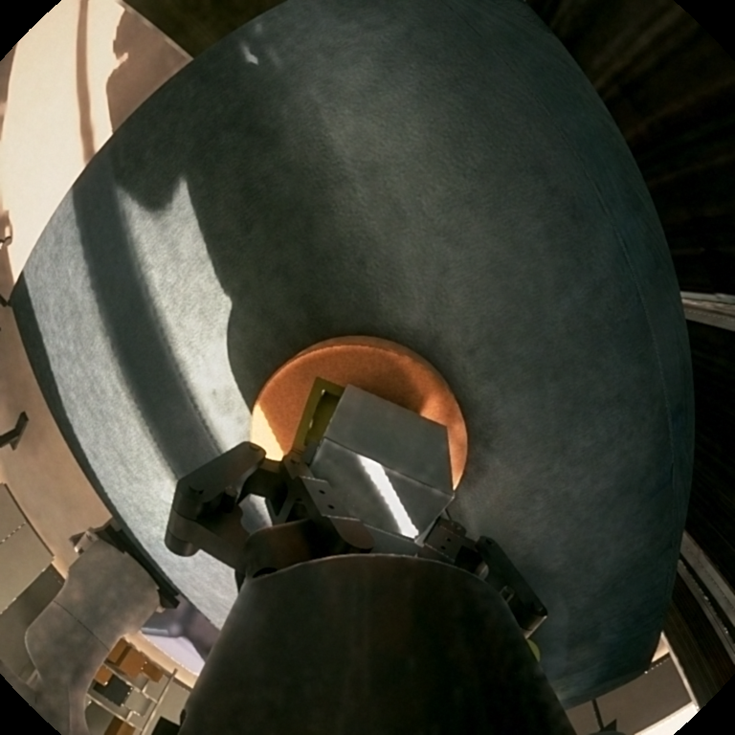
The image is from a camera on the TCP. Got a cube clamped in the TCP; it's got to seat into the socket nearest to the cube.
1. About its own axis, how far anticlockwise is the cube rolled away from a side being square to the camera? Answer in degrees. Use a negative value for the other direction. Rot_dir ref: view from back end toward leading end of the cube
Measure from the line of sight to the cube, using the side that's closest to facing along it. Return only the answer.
-17

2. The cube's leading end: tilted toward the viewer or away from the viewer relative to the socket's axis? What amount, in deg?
Toward, 1°

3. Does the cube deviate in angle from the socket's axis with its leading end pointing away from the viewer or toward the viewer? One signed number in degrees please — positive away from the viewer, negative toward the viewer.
-1

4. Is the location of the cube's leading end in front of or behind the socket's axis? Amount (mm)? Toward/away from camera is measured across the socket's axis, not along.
In front, 13.4 mm

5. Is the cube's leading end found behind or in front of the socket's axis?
In front

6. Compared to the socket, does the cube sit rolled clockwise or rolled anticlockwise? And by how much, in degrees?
Clockwise, 2°

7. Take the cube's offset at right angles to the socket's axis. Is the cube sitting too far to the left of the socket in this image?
No

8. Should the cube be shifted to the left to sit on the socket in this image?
Yes

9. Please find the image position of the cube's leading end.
[376, 448]

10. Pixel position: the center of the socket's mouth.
[354, 454]

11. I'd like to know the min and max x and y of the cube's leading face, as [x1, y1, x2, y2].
[311, 382, 447, 502]

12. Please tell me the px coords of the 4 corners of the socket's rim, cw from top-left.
[322, 389], [424, 430], [382, 508], [292, 473]

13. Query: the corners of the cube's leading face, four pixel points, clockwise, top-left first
[348, 382], [447, 426], [400, 502], [311, 466]

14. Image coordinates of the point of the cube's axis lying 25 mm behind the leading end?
[373, 469]

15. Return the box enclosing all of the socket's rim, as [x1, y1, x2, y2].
[292, 389, 424, 508]

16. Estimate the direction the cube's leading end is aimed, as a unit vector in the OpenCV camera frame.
[0.10, -0.28, 0.95]

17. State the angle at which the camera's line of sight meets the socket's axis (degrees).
31°

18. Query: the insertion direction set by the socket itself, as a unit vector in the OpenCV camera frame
[0.10, -0.26, 0.96]

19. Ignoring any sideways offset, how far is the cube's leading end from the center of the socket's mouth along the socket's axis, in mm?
8.7 mm

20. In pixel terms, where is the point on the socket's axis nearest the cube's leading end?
[352, 460]

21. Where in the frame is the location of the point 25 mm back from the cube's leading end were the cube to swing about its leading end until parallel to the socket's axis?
[373, 468]

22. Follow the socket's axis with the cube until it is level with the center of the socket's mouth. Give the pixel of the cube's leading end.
[377, 442]

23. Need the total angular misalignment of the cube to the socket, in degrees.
1°
